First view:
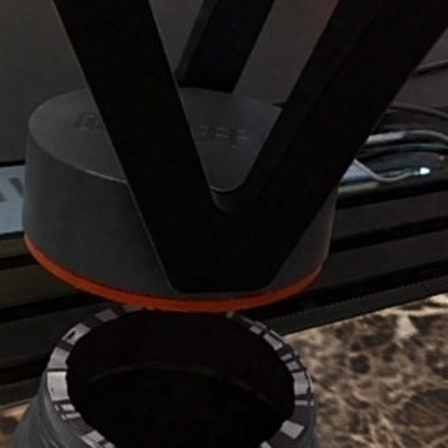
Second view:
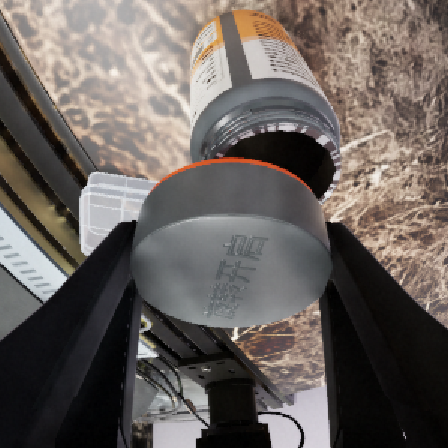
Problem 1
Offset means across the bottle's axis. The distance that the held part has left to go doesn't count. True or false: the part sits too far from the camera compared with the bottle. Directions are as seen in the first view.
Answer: True

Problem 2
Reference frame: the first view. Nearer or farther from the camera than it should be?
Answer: farther

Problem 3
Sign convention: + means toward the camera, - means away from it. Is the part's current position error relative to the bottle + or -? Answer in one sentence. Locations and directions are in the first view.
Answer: The error is -.

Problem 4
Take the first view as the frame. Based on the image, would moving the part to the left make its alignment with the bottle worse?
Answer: Yes

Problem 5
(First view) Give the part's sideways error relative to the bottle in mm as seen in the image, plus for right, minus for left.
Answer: -4 mm

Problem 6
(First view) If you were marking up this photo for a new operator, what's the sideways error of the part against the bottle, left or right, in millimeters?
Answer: Left, 4 mm

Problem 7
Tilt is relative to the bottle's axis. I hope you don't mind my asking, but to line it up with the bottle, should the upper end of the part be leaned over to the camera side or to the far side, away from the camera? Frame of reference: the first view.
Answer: Camera side
